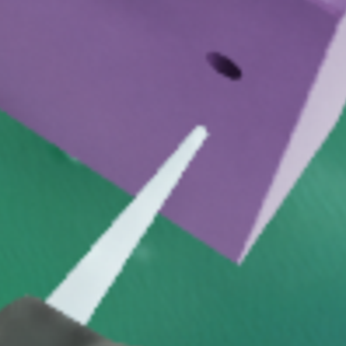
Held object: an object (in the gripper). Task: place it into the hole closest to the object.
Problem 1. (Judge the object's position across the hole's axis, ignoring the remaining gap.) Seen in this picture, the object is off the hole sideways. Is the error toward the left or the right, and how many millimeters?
Toward the right, 2.4 mm
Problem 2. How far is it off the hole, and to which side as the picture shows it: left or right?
2.4 mm to the right
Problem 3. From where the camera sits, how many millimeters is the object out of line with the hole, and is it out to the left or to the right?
2.4 mm, to the right
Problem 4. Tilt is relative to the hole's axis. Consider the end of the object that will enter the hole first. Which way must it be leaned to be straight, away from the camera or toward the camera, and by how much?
Toward the camera, 10°
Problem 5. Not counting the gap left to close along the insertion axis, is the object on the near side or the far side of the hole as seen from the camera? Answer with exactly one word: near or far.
near
